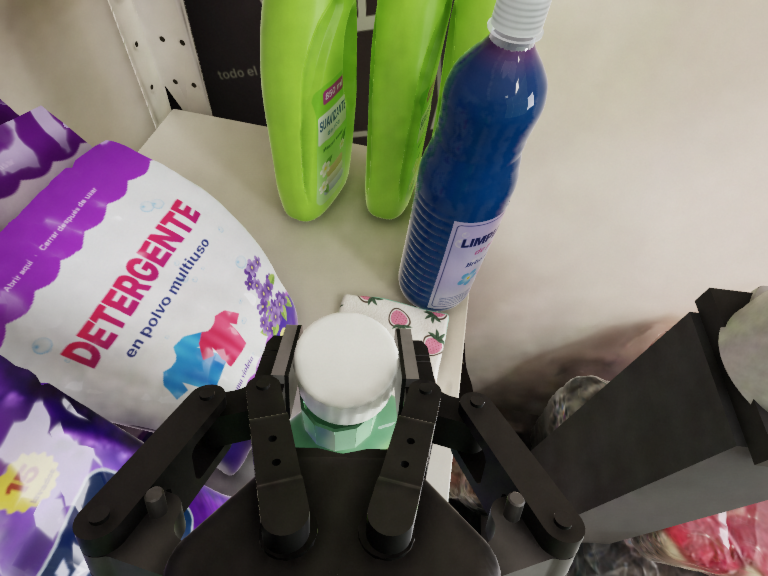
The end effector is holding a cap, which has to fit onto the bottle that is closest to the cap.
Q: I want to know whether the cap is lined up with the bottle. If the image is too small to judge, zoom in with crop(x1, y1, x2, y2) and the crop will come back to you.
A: crop(260, 290, 430, 460)
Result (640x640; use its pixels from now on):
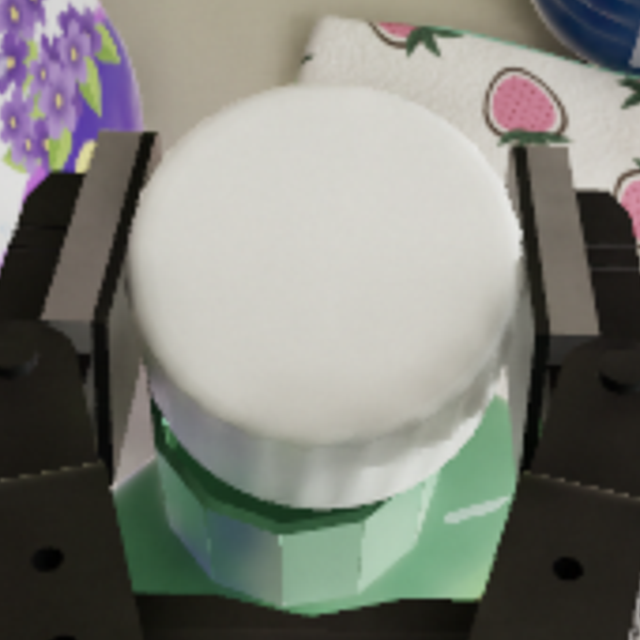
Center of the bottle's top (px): (298, 383)
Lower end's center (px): (325, 337)
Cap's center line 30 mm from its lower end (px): (328, 263)
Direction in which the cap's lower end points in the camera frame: [-0.08, 0.44, 0.89]
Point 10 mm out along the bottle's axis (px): (298, 350)
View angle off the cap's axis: 15°
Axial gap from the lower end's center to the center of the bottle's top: 5.2 mm
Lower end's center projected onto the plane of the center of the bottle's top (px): (324, 355)
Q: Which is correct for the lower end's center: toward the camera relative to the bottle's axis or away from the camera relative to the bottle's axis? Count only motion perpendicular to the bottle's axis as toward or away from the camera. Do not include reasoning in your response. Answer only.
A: Away
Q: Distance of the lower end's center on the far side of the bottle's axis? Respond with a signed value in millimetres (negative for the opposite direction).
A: 3.7
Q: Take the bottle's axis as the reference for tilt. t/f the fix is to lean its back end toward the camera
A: false
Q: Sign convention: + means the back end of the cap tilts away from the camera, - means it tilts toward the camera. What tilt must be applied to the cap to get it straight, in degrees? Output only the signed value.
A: +9
